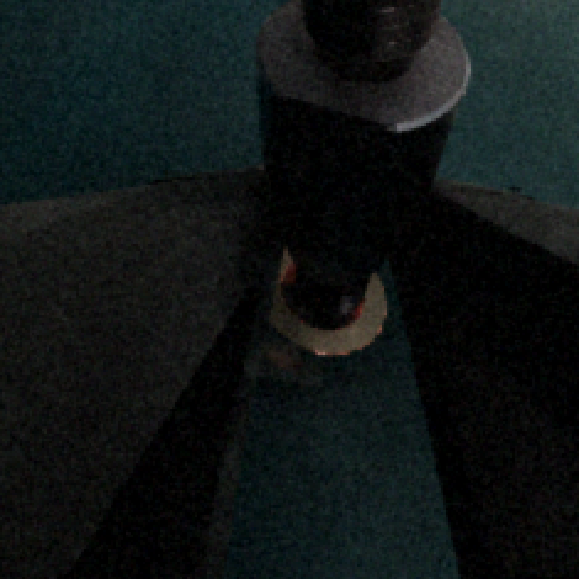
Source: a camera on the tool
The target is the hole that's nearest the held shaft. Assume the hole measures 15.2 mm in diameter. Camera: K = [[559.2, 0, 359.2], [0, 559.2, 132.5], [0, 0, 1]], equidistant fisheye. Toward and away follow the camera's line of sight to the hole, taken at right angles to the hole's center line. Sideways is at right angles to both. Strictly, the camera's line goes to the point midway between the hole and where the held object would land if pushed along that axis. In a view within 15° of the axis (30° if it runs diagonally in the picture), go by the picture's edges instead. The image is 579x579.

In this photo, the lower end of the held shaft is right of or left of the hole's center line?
right

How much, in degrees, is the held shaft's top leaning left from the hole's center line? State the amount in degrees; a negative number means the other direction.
10

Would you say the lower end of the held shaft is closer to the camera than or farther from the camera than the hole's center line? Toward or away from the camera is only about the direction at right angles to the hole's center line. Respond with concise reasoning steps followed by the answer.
Leading end at (331, 289), hole at (323, 291)
Gap along the axis ≈ 4.5 mm
Pushed straight in, it lands at (323, 302)
Its miss has a component of 8.6 px closer to the camera
Scale that way ≈ 4.53 px/mm
Offset = 8.6 / 4.53 = 1.9 mm
So: closer

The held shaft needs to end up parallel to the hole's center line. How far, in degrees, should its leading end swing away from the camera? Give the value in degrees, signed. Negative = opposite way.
-15
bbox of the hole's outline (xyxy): [281, 256, 362, 329]
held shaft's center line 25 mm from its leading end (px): (341, 216)
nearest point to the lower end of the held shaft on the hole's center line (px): (331, 279)
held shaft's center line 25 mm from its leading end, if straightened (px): (389, 200)
